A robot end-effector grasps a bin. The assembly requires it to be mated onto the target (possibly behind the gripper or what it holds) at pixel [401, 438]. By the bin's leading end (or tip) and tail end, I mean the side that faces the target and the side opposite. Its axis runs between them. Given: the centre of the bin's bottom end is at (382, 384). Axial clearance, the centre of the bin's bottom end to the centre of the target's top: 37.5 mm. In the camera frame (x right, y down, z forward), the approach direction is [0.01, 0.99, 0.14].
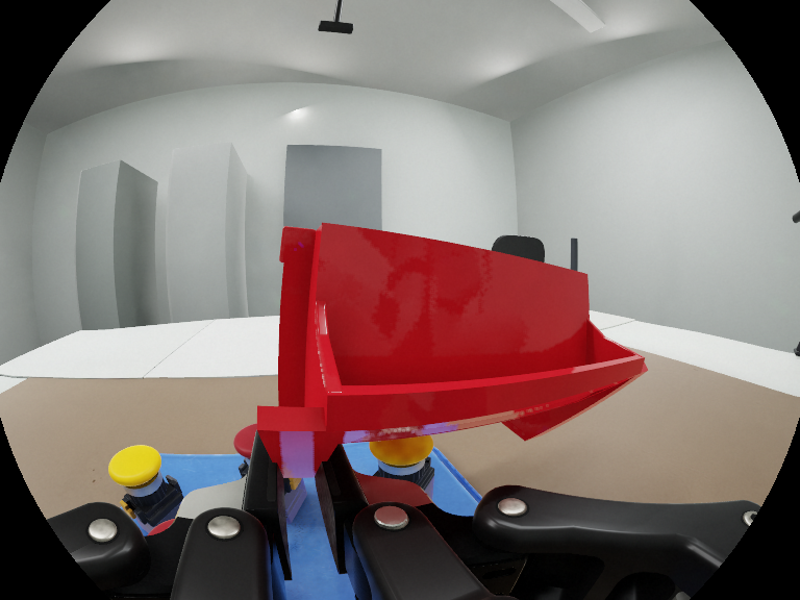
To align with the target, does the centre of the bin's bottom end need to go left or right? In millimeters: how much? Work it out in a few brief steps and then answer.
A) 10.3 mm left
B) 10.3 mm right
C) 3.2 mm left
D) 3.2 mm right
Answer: Leading end at (382, 384), target at (401, 438)
Gap along the axis ≈ 37.5 mm
Pushed straight on, it lands at (384, 438)
Its miss has a component of 16.8 px left
Scale that way ≈ 1.63 px/mm
Offset = 16.8 / 1.63 = 10.3 mm
Answer: B
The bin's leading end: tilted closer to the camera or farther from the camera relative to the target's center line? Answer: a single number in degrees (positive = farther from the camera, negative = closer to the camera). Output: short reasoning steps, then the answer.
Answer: If it were straight, the bin would be seen about 65° from end-on
It's seen about 65° from end-on
Its tail end leans 65 - 65 = 0°
Answer: 0
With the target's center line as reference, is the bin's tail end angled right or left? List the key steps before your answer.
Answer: Leading end at (382, 384)
50 mm back along its center line: (393, 297)
If it were straight, that would be at (380, 296)
The difference has a component of 12.9 px right
At about 1.91 px/mm, that's 12.9 / 1.91 = 6.8 mm
Its tail end leans asin(6.8 / 50) = 8° that way, so its leading end points left
Answer: Right
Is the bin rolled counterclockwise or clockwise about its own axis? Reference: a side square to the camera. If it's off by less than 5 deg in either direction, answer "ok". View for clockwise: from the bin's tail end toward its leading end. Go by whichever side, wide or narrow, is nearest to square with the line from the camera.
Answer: Counterclockwise
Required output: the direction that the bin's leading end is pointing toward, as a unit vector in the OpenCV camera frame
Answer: [-0.13, 0.98, 0.13]
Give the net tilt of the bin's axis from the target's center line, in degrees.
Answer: 8
